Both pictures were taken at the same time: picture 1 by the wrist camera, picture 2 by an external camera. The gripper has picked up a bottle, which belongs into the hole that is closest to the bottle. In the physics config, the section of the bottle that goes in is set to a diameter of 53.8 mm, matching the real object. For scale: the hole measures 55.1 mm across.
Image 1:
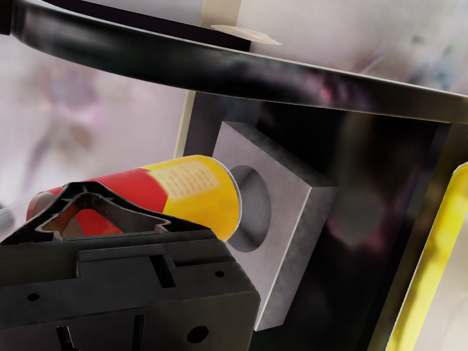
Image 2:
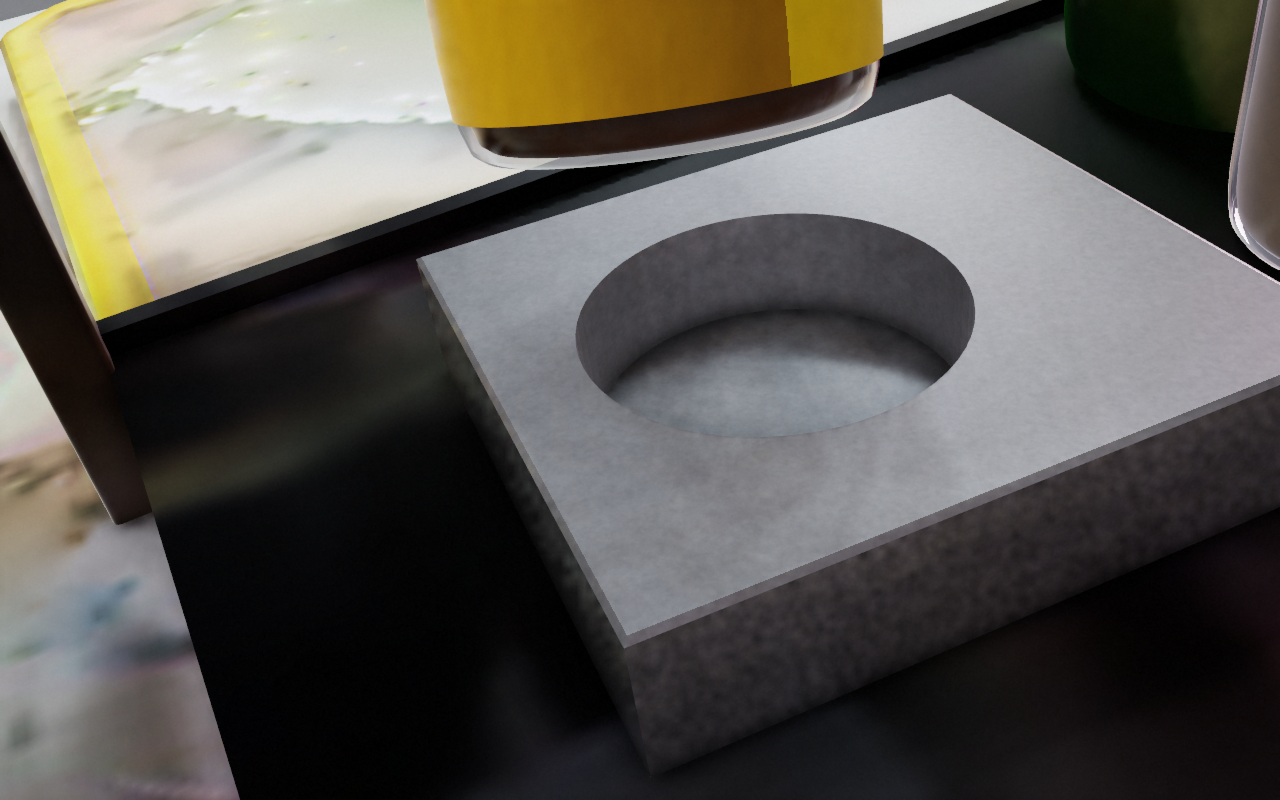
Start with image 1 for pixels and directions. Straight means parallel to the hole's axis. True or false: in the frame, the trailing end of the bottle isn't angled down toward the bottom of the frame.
False
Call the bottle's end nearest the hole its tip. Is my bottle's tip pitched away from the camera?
Yes.
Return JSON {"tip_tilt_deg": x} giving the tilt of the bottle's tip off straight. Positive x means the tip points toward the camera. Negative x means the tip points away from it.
{"tip_tilt_deg": -11}
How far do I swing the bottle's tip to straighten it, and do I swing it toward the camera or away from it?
11°, toward the camera
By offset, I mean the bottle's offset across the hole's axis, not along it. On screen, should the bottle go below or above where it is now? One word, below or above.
below
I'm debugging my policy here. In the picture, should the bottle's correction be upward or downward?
Downward
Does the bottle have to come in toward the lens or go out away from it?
out
